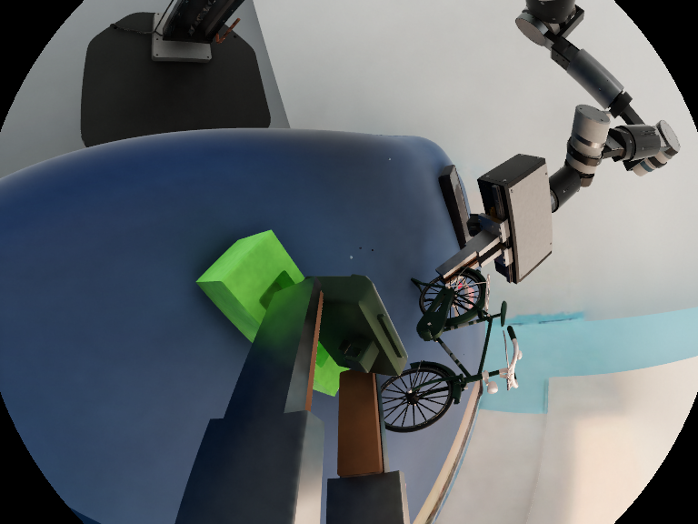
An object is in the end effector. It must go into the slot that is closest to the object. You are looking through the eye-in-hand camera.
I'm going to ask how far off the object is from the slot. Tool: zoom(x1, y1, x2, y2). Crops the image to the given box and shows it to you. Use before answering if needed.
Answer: zoom(250, 180, 460, 390)
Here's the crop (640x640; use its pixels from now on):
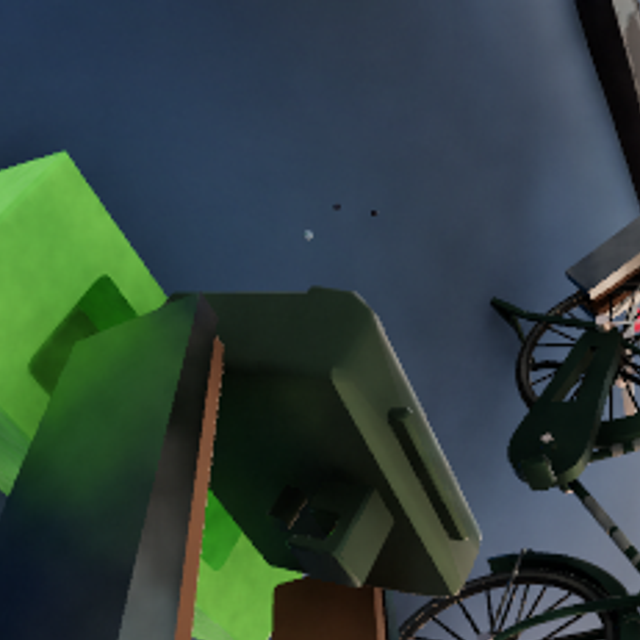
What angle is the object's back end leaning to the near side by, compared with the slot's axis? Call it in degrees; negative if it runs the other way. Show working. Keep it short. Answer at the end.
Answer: If it were straight, the object would be seen about 46° from end-on
It's seen about 47° from end-on
Its back end leans 47 - 46 = 1° to the far side, so its leading end points to the near side
Answer: -1
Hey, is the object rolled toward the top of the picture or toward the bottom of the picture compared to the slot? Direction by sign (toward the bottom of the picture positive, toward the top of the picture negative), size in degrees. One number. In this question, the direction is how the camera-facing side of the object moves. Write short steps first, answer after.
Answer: Across its leading end, its midline runs from (197,478) to (248,405)
Matched to the slot, that would run from (199,479) to (246,403)
So it's rolled about 3° toward the top of the picture
Answer: -3
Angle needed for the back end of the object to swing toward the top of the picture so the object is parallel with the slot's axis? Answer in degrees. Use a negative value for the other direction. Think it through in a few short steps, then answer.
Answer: Leading end at (223,440)
30 mm back along its center line: (418,459)
If it were straight, that would be at (418,459)
The difference has a component of 0.3 px toward the bottom of the picture
At about 8.84 px/mm, that's 0.3 / 8.84 = 0.0 mm
Its back end leans asin(0.0 / 30) = 0° that way
Answer: 0
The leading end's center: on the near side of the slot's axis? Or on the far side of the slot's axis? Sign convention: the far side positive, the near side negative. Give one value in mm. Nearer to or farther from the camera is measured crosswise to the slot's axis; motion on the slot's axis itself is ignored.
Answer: 3.0
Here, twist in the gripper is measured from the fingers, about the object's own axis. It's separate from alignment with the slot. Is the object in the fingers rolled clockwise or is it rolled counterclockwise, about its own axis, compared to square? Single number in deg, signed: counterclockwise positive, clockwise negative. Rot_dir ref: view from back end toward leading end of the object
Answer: -2
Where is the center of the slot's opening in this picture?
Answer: (163,436)
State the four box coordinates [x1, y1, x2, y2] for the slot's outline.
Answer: [23, 269, 269, 574]
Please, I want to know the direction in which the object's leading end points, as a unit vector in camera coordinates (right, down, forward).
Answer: [-0.79, 0.08, 0.61]
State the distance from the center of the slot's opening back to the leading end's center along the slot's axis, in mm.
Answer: 8.8
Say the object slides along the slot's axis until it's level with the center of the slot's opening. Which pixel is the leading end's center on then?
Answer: (179,435)
